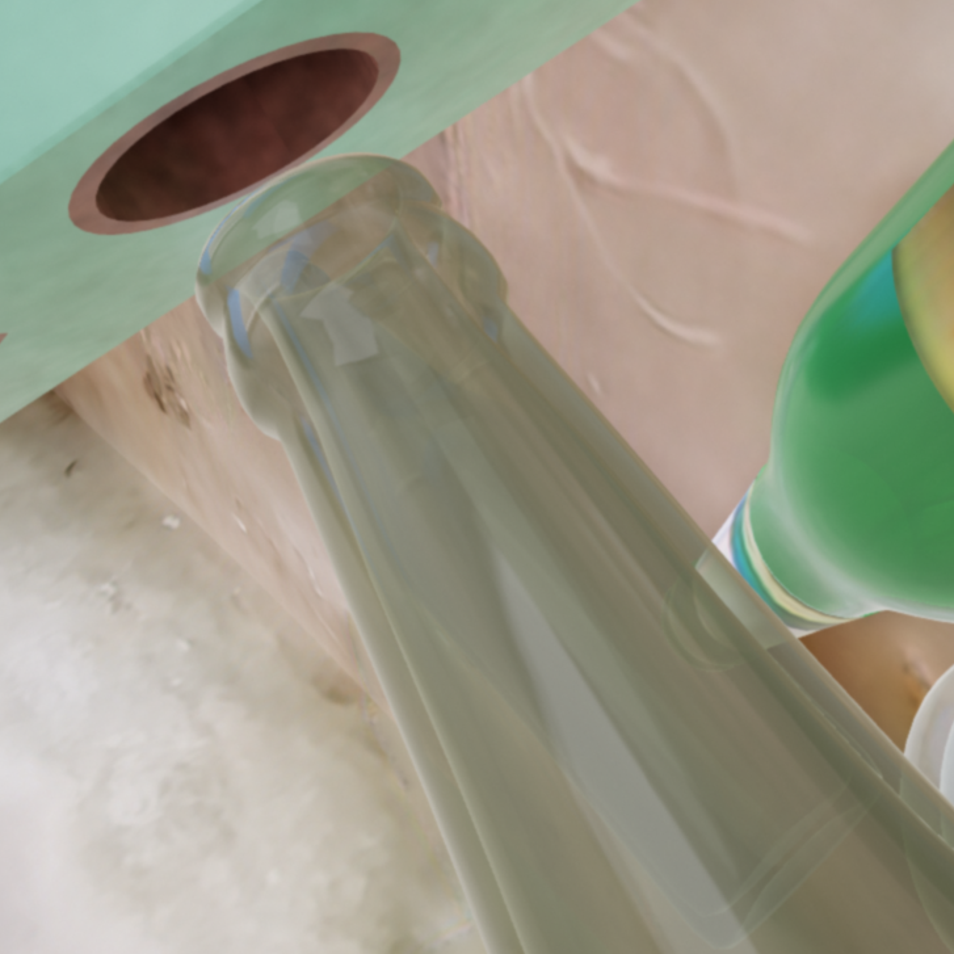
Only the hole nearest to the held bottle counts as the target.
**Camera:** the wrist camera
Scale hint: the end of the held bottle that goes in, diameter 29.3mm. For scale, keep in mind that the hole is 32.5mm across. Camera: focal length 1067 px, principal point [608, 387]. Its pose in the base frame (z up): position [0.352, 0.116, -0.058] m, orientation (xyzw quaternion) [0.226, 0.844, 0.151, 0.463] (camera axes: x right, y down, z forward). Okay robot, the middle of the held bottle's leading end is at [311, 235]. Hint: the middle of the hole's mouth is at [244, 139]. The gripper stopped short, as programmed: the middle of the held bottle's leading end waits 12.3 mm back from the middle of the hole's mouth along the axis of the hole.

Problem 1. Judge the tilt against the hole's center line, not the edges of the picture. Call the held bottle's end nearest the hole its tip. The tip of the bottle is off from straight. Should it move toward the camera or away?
toward
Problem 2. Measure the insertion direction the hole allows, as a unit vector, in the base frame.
[0.00, -1.00, 0.00]
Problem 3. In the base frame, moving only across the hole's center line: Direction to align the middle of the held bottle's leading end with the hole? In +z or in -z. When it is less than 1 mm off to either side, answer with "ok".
ok
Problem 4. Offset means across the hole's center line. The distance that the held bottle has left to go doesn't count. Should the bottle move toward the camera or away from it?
away
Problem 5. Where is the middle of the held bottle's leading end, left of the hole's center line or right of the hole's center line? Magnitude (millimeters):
right, 1 mm
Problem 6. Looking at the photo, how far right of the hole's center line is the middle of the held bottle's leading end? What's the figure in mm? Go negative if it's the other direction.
1
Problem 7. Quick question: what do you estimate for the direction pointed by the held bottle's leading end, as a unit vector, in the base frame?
[0.31, -0.94, -0.12]
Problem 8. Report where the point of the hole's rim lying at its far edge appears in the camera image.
[267, 176]
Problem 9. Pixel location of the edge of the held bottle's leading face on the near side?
[271, 170]
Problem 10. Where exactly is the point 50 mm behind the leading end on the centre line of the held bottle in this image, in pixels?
[563, 637]
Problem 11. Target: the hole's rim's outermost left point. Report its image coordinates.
[103, 215]
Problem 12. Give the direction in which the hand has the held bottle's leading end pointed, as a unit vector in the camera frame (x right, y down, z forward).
[-0.55, -0.79, 0.29]
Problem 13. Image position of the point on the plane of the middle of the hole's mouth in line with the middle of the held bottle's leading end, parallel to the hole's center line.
[248, 134]
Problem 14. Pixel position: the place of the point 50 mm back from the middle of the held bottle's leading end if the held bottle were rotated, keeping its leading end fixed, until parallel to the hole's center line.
[557, 632]
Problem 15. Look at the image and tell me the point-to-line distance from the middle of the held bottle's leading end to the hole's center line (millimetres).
1 mm
